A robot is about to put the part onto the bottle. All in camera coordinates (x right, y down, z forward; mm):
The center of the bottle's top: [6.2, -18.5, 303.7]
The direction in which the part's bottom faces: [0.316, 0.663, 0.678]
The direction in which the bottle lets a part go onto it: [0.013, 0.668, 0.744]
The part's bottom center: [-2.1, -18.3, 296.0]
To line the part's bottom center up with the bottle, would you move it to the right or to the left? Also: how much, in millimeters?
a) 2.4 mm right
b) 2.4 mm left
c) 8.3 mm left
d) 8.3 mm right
d
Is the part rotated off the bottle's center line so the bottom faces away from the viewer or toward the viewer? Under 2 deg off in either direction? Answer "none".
Toward
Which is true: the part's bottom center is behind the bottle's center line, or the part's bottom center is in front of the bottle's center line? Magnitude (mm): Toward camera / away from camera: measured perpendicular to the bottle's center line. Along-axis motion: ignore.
In front, 5.2 mm
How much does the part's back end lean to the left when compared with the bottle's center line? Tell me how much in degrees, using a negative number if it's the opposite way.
18
